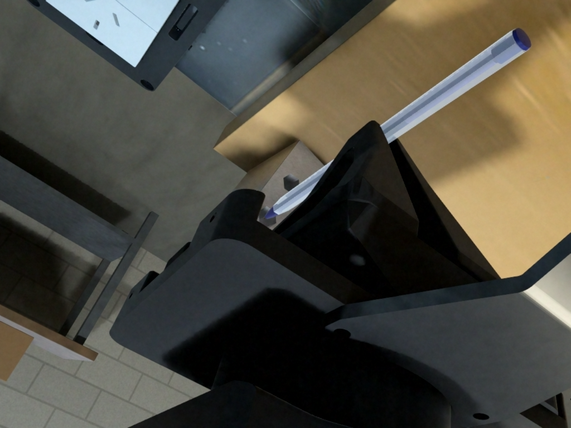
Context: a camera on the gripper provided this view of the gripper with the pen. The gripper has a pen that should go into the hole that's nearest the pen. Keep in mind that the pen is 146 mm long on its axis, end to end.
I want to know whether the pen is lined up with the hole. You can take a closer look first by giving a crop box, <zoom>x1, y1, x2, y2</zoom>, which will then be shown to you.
<zoom>220, 160, 320, 260</zoom>
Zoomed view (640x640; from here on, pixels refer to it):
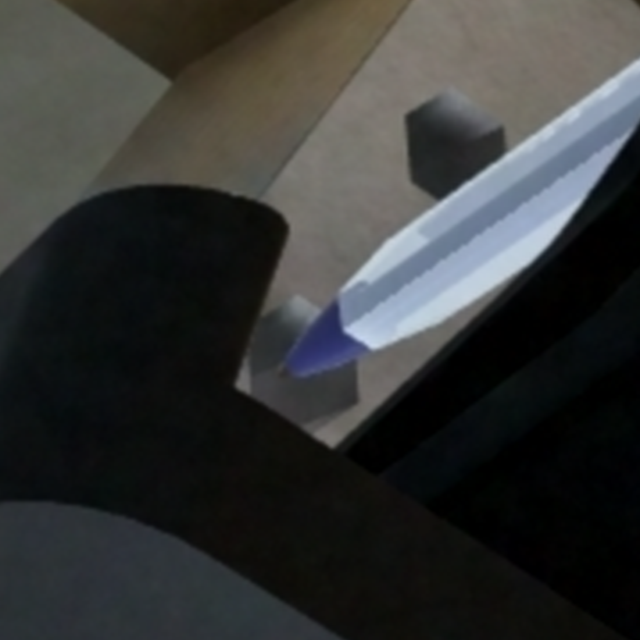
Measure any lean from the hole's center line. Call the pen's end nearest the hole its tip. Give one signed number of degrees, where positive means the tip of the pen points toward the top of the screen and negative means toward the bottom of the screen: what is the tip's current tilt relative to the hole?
-7
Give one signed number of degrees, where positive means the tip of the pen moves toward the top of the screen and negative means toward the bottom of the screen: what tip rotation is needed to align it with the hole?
7
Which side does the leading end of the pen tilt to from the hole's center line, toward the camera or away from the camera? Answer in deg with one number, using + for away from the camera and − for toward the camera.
-3
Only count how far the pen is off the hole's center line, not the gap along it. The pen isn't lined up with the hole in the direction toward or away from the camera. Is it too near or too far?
Too near
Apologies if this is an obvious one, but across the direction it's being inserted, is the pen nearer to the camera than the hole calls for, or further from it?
nearer
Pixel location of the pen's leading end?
(282, 373)
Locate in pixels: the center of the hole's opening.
(303, 365)
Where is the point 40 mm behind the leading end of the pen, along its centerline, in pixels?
(571, 173)
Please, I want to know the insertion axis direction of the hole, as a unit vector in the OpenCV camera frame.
[-0.54, 0.23, 0.81]
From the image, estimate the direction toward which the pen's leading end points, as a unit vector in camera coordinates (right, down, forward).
[-0.53, 0.35, 0.77]
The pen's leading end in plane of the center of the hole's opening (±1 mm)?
Yes
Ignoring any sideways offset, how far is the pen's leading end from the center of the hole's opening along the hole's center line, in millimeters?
0.2 mm
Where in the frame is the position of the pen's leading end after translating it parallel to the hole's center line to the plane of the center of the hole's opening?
(281, 374)
